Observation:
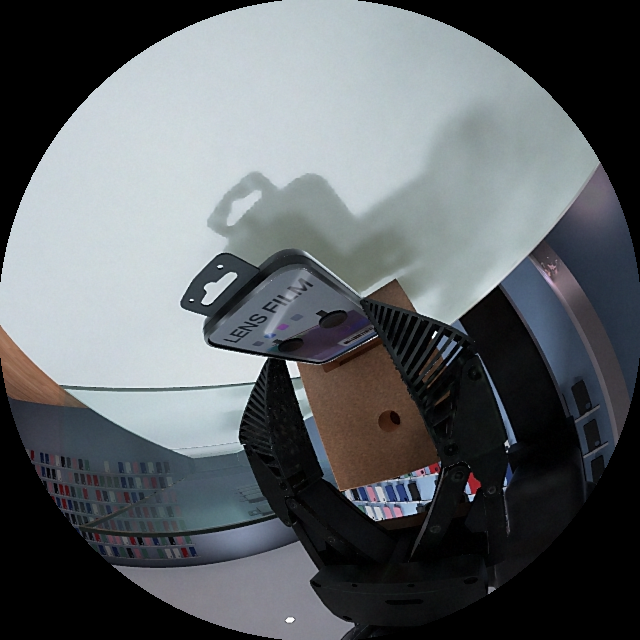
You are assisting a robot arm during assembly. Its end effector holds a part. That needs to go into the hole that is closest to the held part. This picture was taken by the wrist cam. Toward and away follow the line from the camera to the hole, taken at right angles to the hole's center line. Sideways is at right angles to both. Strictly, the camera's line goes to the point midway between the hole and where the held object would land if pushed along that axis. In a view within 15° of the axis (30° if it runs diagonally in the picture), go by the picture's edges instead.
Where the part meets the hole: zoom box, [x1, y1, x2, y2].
[120, 120, 470, 470]
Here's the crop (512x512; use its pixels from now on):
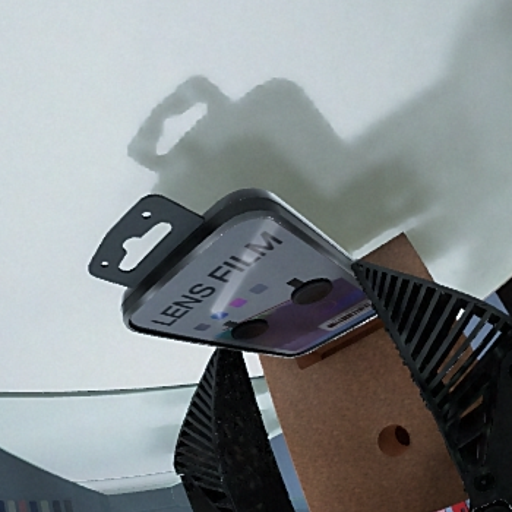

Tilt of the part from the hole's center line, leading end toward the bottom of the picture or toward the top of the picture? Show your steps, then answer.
Leading end at [340, 326]
50 mm back along its center line: [274, 302]
If it were straight, that would be at [280, 294]
The difference has a component of 9.9 px toward the bottom of the picture
At about 3.12 px/mm, that's 9.9 / 3.12 = 3.2 mm
Its rear end leans asin(3.2 / 50) = 4° that way, so its leading end points toward the top of the picture
Answer: up

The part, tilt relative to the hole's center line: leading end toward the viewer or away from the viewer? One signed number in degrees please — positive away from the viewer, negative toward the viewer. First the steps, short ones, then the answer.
If it were straight, the part would be seen about 26° from end-on
It's seen about 27° from end-on
Its rear end leans 27 - 26 = 1° away from the viewer, so its leading end points toward the viewer
Answer: -1

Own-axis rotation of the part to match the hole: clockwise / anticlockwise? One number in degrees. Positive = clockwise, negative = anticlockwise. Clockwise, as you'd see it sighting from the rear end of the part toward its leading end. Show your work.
Across its leading end, its midline runs from [299, 348] to [385, 301]
Matched to the hole, that would run from [300, 350] to [385, 299]
So it's rolled about 2° clockwise
Answer: -2

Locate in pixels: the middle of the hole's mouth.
[347, 330]

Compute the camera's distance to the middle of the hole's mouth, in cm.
15.4 cm

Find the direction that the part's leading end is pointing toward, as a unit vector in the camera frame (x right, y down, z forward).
[0.55, 0.24, 0.80]

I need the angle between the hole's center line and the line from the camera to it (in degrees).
24°

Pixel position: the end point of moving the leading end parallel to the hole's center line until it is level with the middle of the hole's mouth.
[347, 330]
